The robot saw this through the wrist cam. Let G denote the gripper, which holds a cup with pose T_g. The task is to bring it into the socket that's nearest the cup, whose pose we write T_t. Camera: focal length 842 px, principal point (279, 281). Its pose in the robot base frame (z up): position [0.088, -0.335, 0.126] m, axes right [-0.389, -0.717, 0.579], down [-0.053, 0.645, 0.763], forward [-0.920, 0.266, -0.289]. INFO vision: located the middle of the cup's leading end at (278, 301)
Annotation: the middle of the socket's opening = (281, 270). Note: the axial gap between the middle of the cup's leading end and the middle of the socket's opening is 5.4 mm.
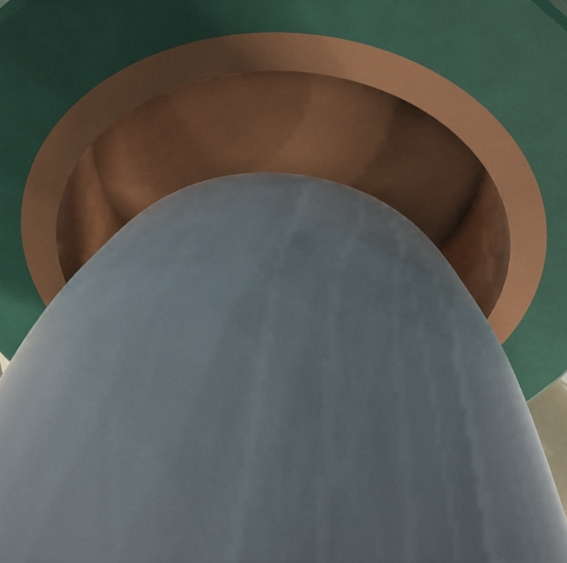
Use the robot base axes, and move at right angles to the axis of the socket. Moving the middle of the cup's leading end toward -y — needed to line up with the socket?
yes
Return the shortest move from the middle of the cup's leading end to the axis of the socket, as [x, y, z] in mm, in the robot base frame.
[0.6, -0.7, -0.2]
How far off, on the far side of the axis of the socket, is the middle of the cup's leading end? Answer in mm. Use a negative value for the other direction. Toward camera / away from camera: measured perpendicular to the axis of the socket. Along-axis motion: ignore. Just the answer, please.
+1
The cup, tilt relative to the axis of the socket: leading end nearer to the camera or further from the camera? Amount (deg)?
nearer, 3°
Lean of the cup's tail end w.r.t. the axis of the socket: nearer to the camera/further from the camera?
further
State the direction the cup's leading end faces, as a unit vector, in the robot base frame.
[-0.62, -0.34, -0.71]
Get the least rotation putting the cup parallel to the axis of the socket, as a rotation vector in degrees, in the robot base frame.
[2, 1, -2]
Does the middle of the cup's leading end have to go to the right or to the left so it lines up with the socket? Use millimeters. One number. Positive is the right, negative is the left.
0
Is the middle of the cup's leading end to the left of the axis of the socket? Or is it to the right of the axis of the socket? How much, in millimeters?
0 mm
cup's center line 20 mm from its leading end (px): (266, 423)
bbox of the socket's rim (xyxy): [56, 70, 509, 407]
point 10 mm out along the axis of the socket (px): (278, 321)
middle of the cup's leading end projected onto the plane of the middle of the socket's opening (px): (280, 275)
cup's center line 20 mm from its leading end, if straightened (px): (271, 419)
